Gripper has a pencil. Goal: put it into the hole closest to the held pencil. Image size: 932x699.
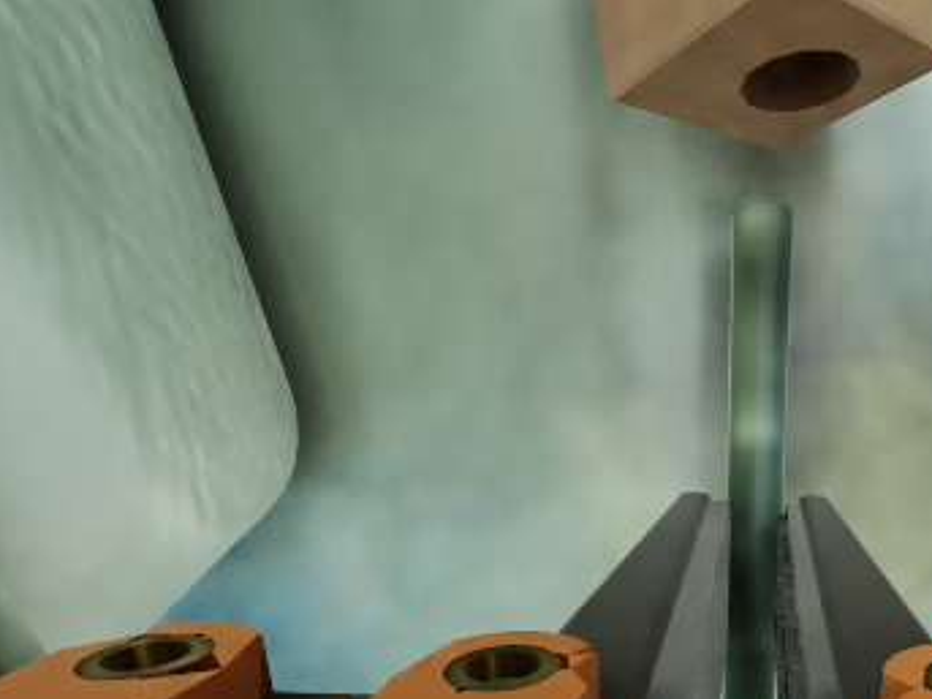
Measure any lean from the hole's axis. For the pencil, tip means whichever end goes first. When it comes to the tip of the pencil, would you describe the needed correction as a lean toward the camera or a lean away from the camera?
Toward
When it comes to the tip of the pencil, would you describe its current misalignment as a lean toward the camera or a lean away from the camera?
Away
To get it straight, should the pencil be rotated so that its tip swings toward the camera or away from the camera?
Toward the camera
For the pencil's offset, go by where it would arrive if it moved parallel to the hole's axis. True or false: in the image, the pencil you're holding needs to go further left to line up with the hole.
False
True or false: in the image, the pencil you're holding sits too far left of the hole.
True
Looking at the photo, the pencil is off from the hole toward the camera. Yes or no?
No
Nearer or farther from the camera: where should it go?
nearer
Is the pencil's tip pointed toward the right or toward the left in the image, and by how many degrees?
Toward the right, 8.0°
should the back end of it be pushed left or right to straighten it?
right
